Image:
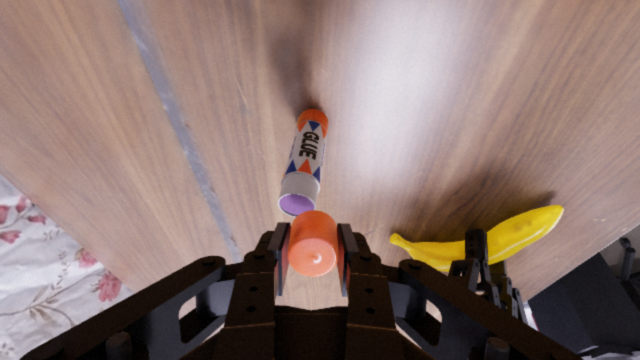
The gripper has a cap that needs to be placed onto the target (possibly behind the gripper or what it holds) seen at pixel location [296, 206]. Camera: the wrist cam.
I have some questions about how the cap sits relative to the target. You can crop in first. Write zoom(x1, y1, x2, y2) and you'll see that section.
zoom(240, 160, 380, 300)
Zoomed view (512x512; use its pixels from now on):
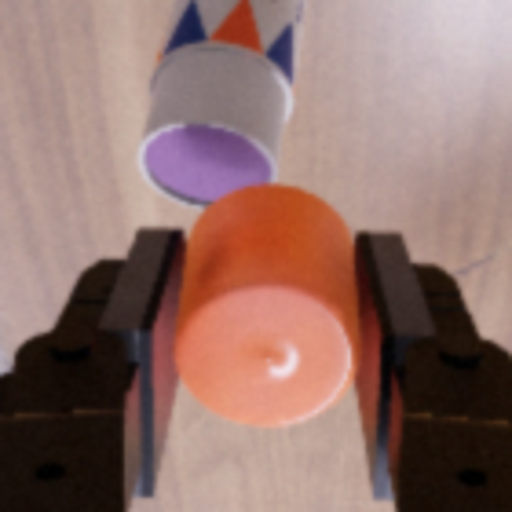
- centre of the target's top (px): (207, 168)
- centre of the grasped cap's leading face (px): (270, 256)
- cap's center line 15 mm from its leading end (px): (268, 314)
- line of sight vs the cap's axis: 34.4°
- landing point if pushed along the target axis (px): (282, 168)
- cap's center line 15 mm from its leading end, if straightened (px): (259, 339)
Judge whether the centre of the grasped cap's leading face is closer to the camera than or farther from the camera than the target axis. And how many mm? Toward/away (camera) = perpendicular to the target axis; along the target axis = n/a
3.4 mm closer
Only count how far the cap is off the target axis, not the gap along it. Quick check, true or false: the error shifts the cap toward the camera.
True
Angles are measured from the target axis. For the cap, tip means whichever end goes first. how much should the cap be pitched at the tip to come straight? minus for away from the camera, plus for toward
+22.2°
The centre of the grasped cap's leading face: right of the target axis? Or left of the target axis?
right
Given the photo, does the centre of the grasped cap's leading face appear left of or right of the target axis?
right
